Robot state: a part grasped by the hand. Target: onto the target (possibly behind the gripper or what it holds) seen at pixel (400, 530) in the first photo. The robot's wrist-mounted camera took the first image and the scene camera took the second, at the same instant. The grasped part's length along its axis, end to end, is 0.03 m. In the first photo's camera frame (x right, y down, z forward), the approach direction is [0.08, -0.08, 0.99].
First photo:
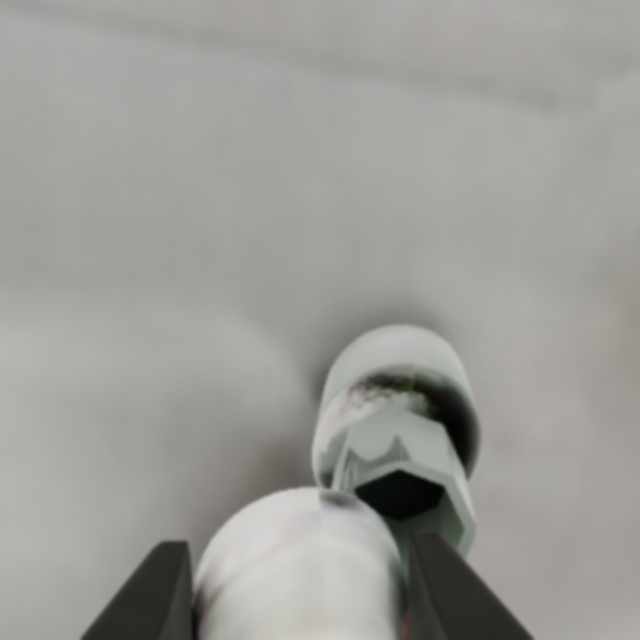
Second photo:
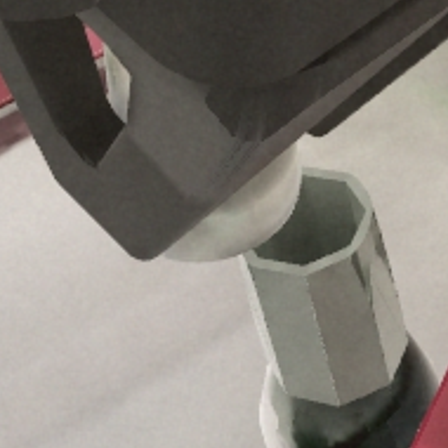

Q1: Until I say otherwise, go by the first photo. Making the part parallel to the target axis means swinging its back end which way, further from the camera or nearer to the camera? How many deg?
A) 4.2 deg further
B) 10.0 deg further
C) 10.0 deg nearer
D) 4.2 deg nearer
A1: D

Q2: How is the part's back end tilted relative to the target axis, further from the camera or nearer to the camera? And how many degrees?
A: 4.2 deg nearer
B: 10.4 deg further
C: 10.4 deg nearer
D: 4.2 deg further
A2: D

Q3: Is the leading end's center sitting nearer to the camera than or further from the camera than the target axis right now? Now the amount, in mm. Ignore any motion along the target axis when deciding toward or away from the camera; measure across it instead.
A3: further, 1 mm

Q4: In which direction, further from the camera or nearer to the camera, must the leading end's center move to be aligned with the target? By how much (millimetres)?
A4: nearer, 1 mm

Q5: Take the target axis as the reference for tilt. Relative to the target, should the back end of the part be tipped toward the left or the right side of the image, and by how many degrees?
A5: Toward the left side, 6.1 degrees

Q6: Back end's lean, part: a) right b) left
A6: a

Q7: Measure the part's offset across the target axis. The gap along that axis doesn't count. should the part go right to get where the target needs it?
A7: yes

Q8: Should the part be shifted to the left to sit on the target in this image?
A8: No
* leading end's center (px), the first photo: [297, 578]
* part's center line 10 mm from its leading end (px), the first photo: [299, 627]
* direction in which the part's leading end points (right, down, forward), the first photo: [-0.02, -0.16, 0.99]
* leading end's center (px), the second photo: [207, 190]
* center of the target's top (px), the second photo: [302, 219]
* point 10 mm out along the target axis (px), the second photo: [285, 157]
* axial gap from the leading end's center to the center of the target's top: 14 mm
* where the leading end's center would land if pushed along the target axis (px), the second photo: [234, 278]
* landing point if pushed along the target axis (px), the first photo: [306, 531]
